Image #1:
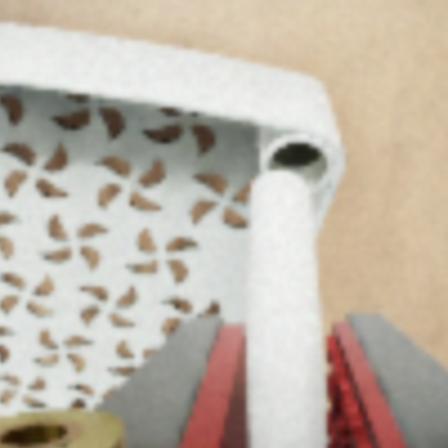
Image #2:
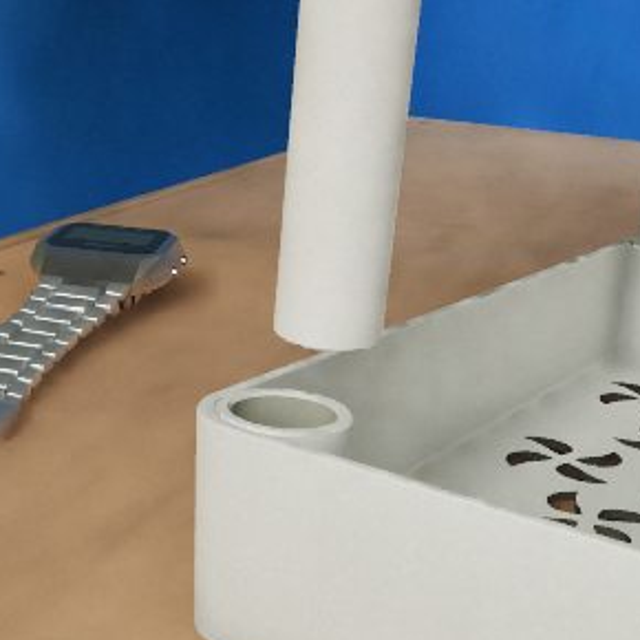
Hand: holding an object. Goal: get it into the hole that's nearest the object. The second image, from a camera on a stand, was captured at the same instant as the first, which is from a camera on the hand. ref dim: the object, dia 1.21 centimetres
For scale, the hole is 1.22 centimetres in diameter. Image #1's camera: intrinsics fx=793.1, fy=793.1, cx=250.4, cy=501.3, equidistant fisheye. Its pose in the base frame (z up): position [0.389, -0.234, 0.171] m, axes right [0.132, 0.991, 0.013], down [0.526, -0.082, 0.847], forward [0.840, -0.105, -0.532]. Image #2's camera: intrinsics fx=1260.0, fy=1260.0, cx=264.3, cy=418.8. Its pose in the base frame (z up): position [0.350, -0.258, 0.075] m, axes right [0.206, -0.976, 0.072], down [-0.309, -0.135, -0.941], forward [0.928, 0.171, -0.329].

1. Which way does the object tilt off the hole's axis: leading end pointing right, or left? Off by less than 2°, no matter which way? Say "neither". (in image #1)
neither
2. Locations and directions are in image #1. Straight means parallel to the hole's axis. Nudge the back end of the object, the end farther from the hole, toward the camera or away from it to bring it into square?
Away from it
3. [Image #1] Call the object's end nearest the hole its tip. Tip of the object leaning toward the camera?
No
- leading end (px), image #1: (280, 195)
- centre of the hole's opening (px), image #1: (298, 167)
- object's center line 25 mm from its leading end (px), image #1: (282, 268)
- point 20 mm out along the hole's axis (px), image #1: (304, 224)
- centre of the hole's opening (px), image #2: (284, 409)
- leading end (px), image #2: (327, 333)
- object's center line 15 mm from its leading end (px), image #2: (340, 202)
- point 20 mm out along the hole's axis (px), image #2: (298, 238)
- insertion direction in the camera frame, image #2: [-0.07, 0.94, 0.33]
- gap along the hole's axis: 9.7 mm
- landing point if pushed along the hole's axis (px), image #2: (320, 415)
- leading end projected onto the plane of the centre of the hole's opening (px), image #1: (278, 168)
